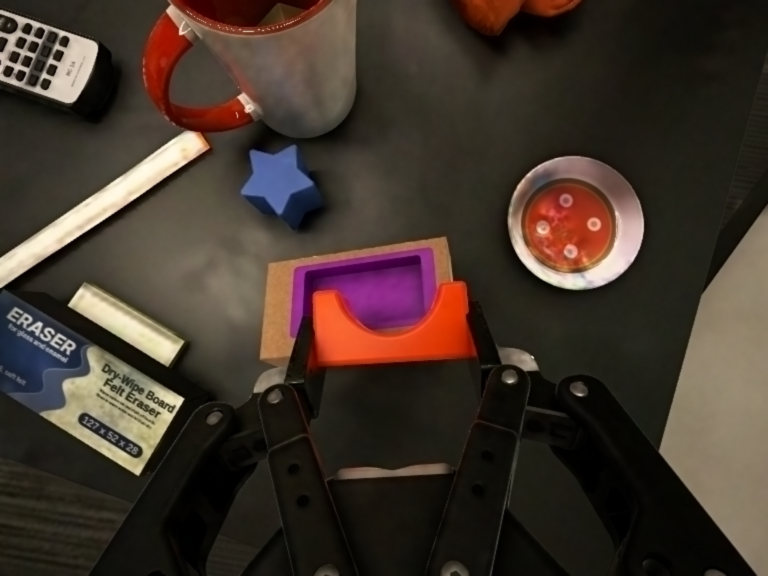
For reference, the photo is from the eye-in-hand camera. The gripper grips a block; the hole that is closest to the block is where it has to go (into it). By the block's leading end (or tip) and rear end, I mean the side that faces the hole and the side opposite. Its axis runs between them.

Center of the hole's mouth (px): [361, 292]
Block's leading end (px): [393, 327]
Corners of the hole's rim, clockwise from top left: [304, 271], [420, 254], [425, 317], [301, 330]
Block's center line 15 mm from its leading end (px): [392, 325]
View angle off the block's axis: 4 degrees
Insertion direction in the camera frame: [0.25, 0.37, 0.90]
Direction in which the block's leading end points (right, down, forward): [0.06, 0.15, 0.99]
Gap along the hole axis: 1.45 cm
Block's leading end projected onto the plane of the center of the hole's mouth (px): [400, 335]
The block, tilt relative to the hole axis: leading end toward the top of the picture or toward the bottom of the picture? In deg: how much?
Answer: 13 degrees up
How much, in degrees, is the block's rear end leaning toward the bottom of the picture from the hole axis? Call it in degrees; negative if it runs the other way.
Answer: +13
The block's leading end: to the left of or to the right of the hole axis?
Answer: Right
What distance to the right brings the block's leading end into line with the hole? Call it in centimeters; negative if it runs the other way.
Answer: -2.08
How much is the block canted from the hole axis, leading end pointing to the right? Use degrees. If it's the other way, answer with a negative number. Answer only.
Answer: -10
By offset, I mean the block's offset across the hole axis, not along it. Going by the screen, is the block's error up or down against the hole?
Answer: The error is down on the screen.
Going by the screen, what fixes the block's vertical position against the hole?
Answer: Bring it higher
